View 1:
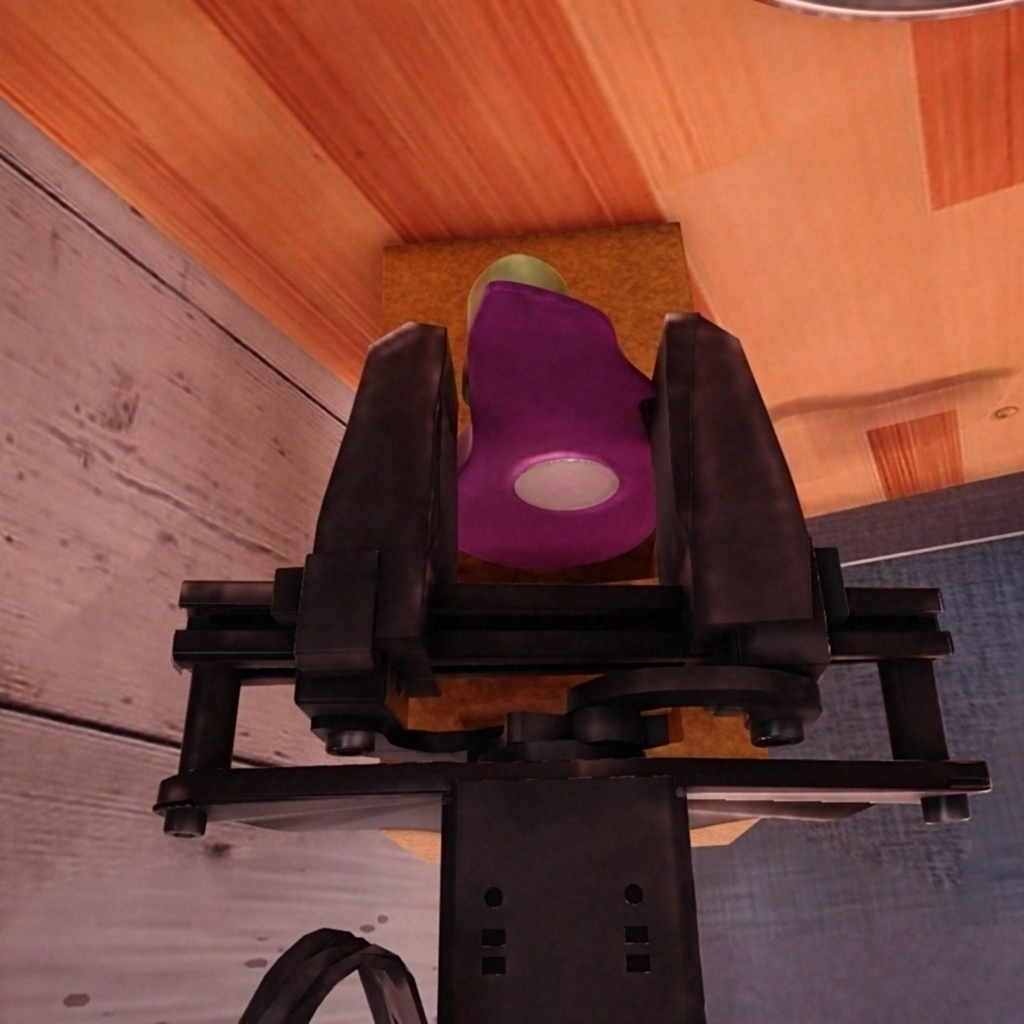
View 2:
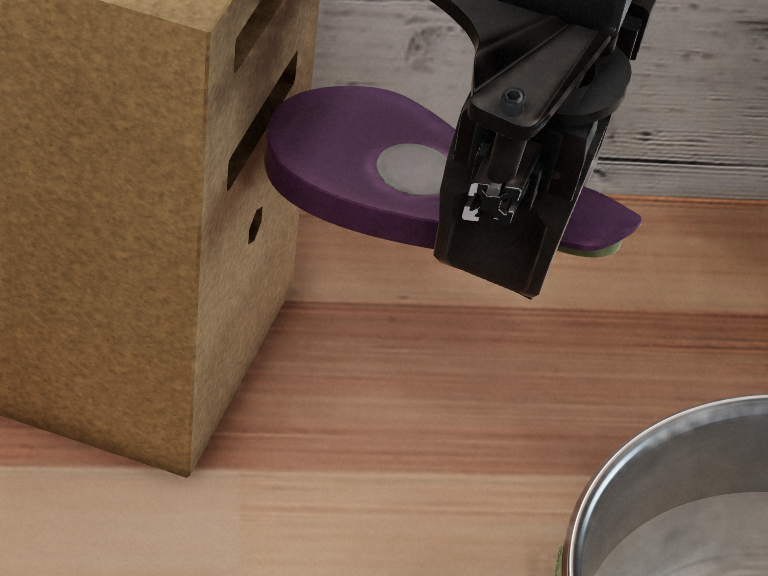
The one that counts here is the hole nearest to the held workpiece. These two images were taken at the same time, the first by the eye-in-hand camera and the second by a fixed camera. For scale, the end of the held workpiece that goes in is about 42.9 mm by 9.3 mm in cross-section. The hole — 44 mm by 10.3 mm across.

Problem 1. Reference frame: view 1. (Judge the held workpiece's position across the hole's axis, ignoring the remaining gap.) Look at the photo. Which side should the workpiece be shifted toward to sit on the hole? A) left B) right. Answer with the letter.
B
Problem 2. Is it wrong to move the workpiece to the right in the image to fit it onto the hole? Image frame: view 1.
No
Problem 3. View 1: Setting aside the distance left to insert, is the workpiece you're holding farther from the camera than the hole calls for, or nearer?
Farther
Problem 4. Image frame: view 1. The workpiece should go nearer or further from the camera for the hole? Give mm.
Nearer, 2.2 mm.
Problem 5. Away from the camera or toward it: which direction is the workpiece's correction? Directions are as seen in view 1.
Toward the camera.
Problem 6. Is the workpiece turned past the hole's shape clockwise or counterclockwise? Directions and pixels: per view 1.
clockwise
